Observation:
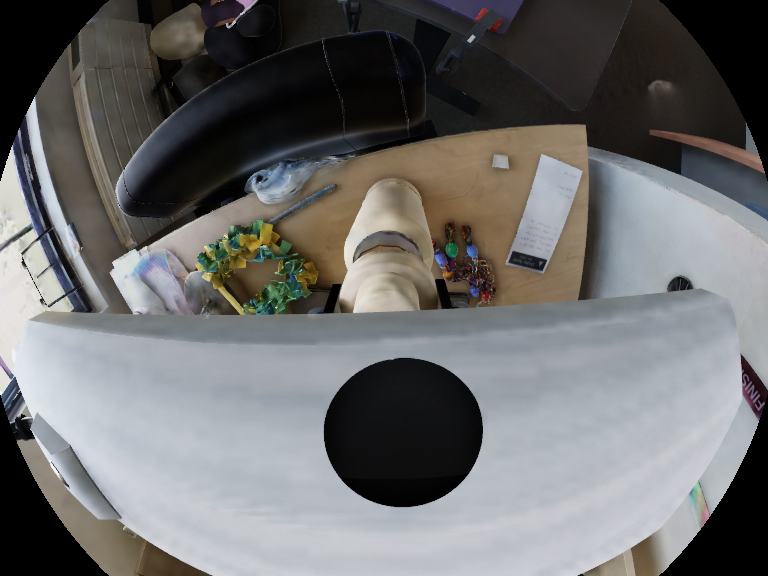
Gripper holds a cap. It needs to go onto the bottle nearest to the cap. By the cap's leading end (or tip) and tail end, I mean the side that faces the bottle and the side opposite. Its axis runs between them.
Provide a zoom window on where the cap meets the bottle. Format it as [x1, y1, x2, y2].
[280, 170, 460, 350]
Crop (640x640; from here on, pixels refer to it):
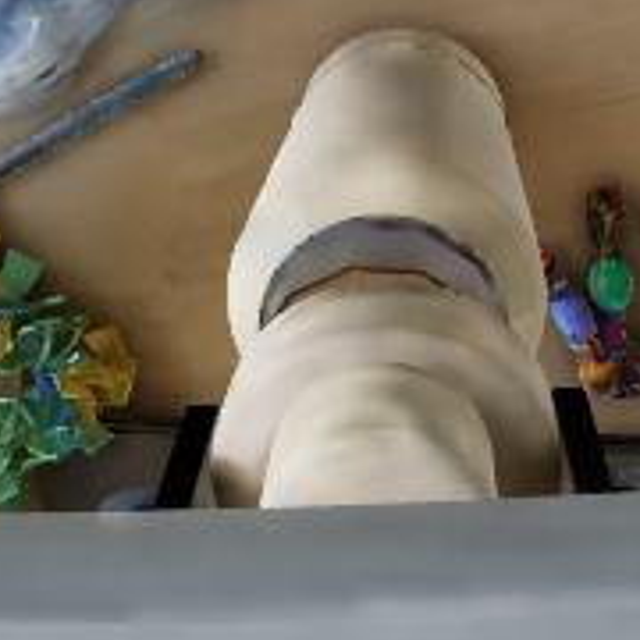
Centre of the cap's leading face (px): [389, 427]
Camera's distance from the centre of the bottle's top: 23.9 cm
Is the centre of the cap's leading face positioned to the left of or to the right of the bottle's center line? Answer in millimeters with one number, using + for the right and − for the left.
3
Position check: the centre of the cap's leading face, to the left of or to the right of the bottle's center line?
Right
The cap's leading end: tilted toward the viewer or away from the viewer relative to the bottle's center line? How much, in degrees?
1 deg away
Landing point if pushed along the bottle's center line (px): [394, 359]
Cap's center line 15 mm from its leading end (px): [387, 468]
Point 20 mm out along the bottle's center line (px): [375, 428]
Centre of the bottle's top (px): [379, 383]
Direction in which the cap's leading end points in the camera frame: [0.04, -0.54, 0.84]
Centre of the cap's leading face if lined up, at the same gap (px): [373, 453]
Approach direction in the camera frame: [0.05, -0.55, 0.84]
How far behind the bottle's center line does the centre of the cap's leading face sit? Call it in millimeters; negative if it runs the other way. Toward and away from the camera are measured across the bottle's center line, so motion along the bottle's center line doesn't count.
-7
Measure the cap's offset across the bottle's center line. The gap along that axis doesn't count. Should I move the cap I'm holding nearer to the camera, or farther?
I should move it farther.
